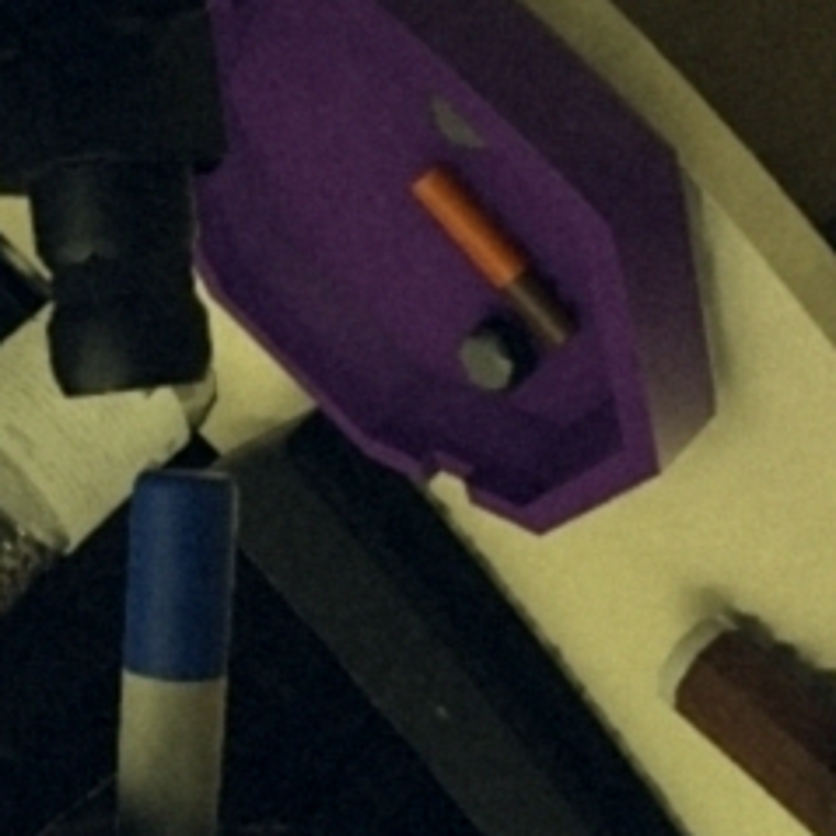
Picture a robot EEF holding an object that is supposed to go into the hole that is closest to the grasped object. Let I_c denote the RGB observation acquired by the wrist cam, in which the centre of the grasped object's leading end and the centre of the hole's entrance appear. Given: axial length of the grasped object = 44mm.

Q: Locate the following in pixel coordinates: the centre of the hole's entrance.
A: (135, 389)
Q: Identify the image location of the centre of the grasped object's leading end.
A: (186, 472)
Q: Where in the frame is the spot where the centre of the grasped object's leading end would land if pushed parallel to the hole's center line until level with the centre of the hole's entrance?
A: (174, 384)
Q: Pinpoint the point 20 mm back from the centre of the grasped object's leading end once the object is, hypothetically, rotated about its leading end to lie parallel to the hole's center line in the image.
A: (213, 703)
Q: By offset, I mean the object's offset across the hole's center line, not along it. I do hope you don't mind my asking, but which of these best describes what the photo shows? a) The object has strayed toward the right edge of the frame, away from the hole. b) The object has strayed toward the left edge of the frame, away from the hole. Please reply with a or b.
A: a
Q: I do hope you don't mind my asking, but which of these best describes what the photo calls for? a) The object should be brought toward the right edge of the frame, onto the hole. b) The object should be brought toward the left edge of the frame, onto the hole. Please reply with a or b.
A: b
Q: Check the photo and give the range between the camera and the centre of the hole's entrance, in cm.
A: 11.6 cm
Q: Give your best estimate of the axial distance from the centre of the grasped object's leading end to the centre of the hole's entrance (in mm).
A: 7.5
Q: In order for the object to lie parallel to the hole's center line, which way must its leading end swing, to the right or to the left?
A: left
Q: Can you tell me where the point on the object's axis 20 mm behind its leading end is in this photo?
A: (172, 704)
